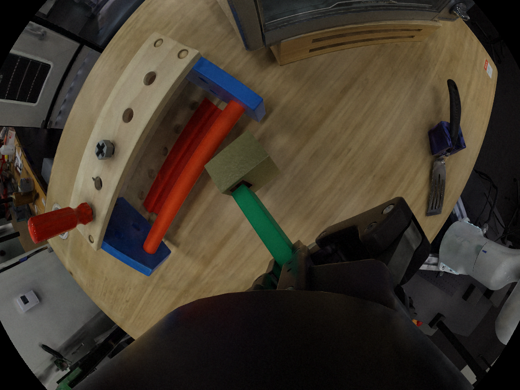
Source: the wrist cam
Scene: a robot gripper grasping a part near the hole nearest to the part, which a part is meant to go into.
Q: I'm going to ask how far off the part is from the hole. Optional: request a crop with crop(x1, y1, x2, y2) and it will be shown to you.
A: crop(190, 170, 320, 300)
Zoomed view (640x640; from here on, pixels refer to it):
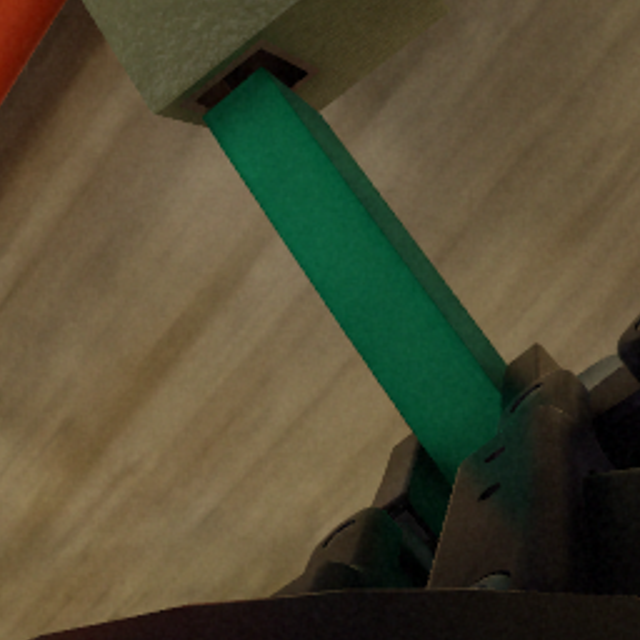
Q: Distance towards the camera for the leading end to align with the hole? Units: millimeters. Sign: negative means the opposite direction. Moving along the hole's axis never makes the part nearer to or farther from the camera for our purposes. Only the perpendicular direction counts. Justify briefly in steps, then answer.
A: Leading end at [264, 115], hole at [255, 86]
Gap along the axis ≈ 4.2 mm
Pushed straight in, it lands at [252, 98]
Its miss has a component of 7.8 px further from the camera
Scale that way ≈ 1.6 px/mm
Offset = 7.8 / 1.6 = 4.9 mm
So: 4.9
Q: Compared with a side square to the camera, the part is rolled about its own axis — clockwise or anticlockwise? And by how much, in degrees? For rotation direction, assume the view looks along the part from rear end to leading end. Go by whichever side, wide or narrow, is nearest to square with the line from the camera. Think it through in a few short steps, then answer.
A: Across its leading end, its midline runs from [235, 139] to [293, 90]
Square to the camera, that would run from [232, 137] to [295, 93]
So it's rolled about 10° anticlockwise
So: Anticlockwise, 10 degrees
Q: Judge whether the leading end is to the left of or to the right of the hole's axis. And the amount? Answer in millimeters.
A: Left, 1.6 mm
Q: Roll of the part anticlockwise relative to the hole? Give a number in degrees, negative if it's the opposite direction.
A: -2
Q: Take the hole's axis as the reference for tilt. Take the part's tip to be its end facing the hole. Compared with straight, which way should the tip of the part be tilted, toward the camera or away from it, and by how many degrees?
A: Toward the camera, 14°
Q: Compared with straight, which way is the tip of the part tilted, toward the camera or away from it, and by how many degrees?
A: Away from the camera, 14°
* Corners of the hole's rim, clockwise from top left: [192, 102], [260, 48], [309, 73], [250, 119]
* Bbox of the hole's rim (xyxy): [192, 48, 309, 119]
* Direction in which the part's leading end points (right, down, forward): [-0.53, -0.71, 0.46]
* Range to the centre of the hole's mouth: 18.7 cm
